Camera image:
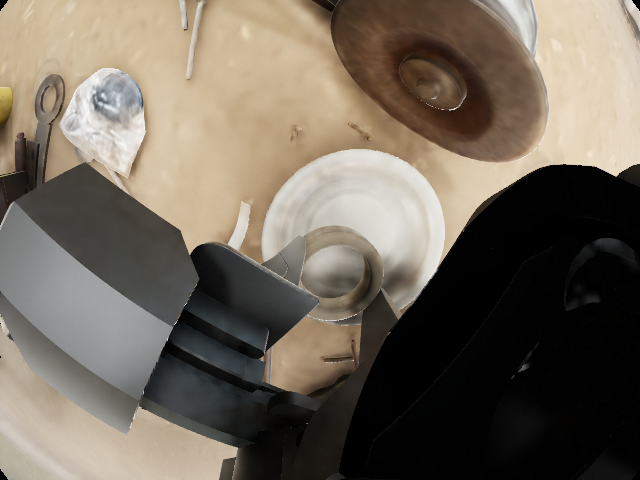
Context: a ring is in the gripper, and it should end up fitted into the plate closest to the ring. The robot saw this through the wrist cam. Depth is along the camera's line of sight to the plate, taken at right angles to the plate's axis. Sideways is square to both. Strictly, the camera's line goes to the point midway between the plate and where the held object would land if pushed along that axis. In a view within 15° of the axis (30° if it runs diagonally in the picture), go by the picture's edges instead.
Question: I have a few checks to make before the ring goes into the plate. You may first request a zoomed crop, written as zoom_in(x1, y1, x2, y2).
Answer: zoom_in(110, 30, 470, 390)
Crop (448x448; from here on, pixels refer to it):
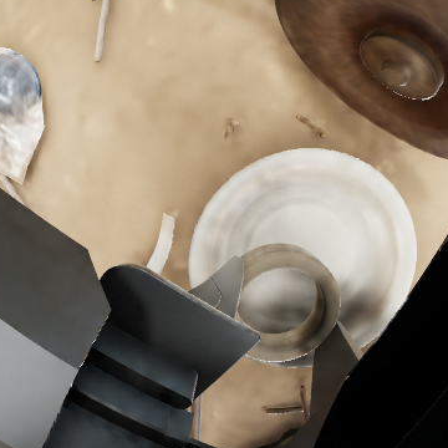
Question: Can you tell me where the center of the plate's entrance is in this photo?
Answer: (310, 272)
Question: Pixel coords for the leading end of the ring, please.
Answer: (276, 297)
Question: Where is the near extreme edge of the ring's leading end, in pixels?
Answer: (254, 247)
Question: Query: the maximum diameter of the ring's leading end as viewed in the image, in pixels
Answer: 113 px
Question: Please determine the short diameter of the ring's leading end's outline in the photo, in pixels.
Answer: 101 px
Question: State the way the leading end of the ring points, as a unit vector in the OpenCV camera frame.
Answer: [-0.14, -0.31, 0.94]
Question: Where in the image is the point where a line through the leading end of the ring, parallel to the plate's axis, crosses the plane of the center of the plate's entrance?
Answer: (275, 295)
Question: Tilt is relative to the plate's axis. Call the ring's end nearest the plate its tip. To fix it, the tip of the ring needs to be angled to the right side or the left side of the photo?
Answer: It needs to be angled to the right side.
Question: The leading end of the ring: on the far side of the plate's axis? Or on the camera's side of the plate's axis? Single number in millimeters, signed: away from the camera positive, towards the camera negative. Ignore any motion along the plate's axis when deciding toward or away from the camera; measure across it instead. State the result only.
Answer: 4
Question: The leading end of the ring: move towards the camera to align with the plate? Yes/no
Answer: Yes
